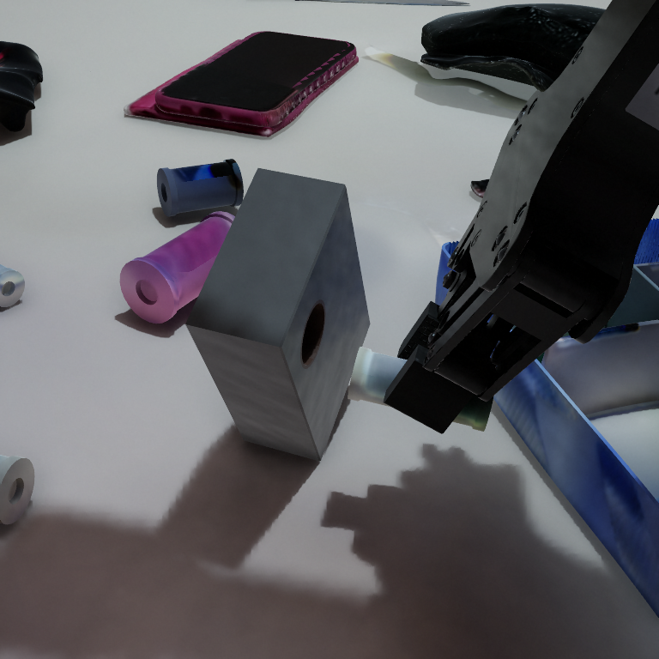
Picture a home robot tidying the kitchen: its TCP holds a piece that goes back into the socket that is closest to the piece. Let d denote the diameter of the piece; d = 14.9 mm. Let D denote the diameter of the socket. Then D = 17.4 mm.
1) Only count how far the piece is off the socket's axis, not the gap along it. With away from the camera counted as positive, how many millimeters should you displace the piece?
-8.4 mm

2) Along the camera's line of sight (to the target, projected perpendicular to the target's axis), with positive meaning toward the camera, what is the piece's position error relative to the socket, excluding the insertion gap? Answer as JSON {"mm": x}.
{"mm": -8.4}

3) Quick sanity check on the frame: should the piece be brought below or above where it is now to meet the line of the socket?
Above

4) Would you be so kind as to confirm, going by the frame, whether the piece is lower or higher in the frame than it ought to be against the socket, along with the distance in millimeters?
Lower, 7.7 mm

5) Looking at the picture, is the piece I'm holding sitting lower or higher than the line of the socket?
lower

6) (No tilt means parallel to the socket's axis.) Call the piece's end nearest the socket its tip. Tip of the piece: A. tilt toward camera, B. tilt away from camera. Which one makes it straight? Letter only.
B

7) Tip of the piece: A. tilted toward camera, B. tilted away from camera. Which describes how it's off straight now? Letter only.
A

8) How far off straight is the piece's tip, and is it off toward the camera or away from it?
10°, toward the camera
